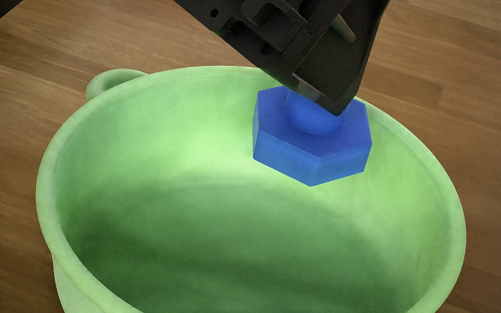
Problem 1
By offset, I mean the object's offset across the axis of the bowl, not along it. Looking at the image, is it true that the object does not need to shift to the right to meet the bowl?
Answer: Yes
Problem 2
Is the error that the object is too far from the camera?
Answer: Yes
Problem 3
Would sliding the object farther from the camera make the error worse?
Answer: Yes
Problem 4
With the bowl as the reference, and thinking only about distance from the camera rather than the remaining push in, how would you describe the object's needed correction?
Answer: Closer to the camera
